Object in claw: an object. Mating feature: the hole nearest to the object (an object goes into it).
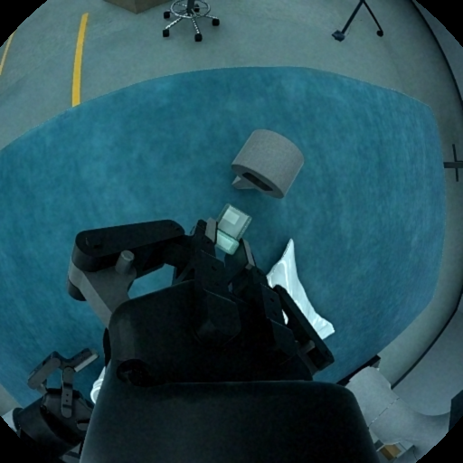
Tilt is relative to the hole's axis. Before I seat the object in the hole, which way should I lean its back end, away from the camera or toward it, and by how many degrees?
Away from the camera, by 4 degrees.
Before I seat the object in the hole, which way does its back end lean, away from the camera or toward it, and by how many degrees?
Toward the camera, by 4 degrees.
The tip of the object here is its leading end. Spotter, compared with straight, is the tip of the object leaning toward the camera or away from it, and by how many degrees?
Away from the camera, 4°
